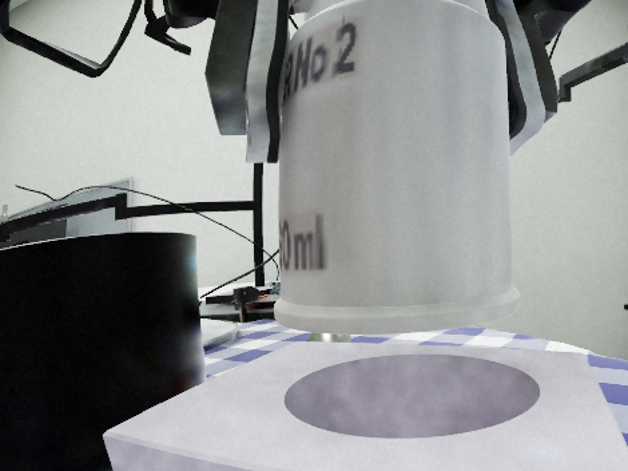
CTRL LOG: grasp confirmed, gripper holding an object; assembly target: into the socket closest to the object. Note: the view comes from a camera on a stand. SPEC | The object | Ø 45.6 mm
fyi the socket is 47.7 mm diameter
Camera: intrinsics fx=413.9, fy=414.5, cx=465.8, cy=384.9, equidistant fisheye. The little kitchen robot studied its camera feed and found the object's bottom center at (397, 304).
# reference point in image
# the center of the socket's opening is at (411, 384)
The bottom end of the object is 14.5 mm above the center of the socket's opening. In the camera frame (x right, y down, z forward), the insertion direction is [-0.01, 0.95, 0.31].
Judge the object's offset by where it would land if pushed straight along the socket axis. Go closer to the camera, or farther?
Closer.
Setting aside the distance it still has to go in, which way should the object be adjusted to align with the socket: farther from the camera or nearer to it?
Nearer
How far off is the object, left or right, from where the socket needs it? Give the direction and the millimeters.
2.3 mm left
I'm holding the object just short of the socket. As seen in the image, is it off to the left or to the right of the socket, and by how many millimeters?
To the left, 2.3 mm
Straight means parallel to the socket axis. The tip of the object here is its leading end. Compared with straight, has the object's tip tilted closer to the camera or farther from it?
Farther from the camera.
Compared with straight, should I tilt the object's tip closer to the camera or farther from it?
Closer to the camera.
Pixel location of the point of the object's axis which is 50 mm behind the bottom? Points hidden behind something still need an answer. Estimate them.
(396, 48)
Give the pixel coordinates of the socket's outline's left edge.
(288, 388)
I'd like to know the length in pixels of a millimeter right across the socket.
5.3
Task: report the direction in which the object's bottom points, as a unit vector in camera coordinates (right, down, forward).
[0.00, 0.93, 0.37]
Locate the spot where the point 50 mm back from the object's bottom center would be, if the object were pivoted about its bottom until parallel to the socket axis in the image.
(400, 55)
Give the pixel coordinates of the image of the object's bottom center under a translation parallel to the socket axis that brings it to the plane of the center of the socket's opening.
(399, 378)
